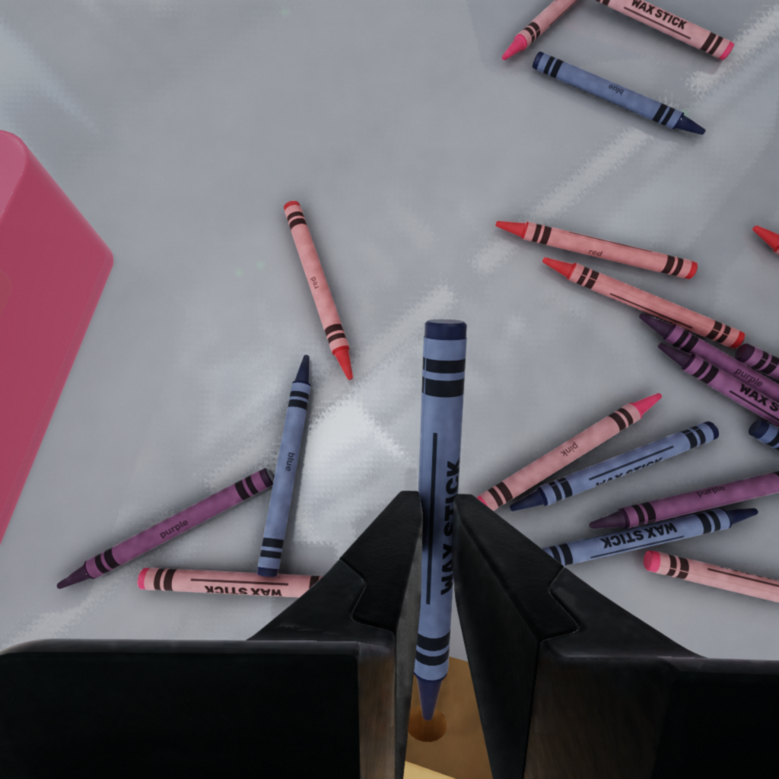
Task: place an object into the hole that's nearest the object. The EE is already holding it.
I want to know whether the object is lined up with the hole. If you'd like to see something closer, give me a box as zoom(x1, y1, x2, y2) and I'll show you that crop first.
zoom(310, 569, 520, 779)
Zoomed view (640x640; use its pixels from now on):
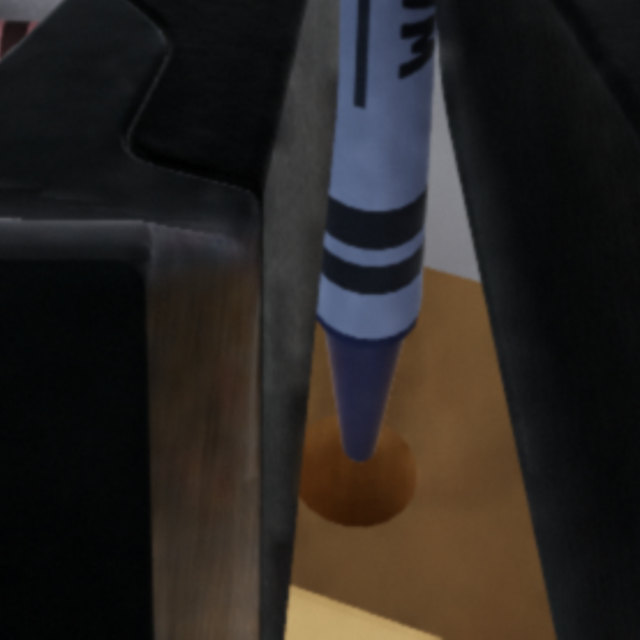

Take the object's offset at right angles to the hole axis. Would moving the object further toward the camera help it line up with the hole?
No

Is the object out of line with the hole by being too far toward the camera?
Yes
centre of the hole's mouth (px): [353, 468]
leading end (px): [358, 452]
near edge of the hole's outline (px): [350, 527]
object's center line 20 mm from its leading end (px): [368, 233]
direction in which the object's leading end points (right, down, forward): [-0.02, 0.97, 0.25]
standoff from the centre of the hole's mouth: 4.3 mm
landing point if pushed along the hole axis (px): [356, 496]
